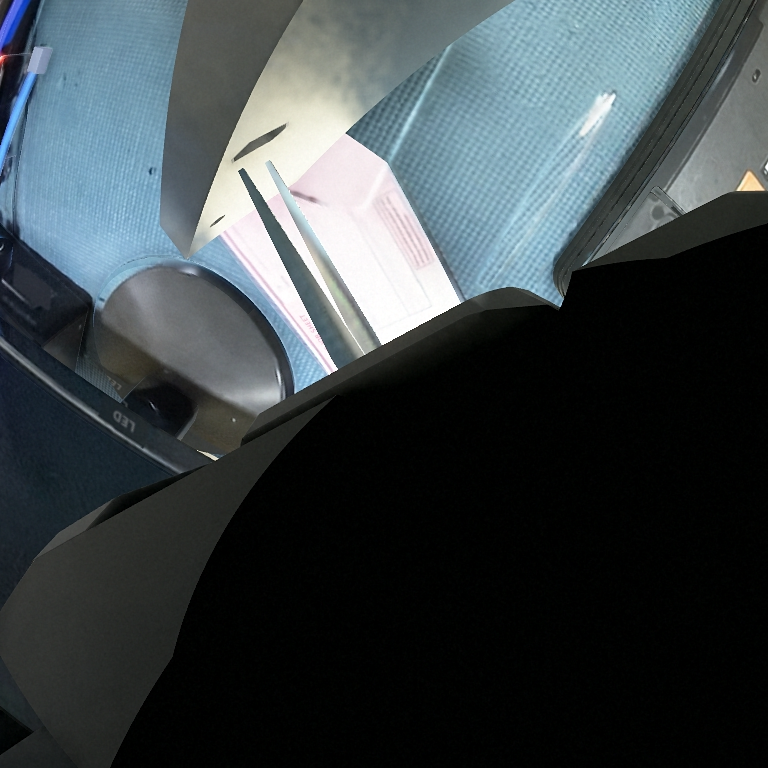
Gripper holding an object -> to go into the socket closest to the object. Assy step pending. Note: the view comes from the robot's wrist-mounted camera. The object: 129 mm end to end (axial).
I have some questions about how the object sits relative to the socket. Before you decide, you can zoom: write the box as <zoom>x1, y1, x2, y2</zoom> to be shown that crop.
<zoom>160, 70, 400, 310</zoom>
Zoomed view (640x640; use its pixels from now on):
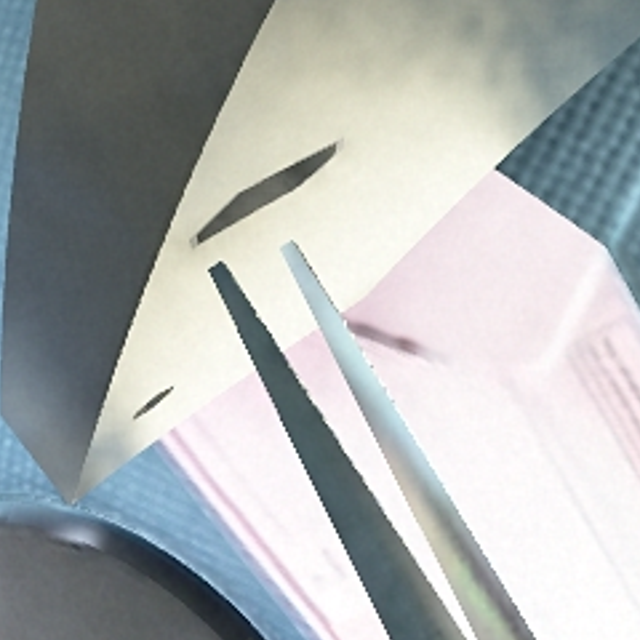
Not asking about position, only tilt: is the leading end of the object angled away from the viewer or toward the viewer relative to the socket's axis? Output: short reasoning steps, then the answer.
If it were straight, the object would be seen about 78° from end-on
It's seen about 63° from end-on
Its rear end leans 78 - 63 = 15° toward the viewer, so its leading end points away from the viewer
Answer: away
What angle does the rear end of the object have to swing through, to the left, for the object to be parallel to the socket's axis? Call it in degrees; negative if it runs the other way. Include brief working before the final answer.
Leading end at [251, 253]
30 mm back along its center line: [403, 517]
If it were straight, that would be at [435, 501]
The difference has a component of 32.2 px to the left
At about 10.98 px/mm, that's 32.2 / 10.98 = 2.9 mm
Its rear end leans asin(2.9 / 30) = 6° that way, so its leading end points to the right
Answer: -6
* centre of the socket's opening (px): [267, 191]
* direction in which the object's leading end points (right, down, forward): [-0.49, -0.85, -0.17]
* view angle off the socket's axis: 76°
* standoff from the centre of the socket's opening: 4.2 mm
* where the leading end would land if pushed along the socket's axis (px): [226, 220]
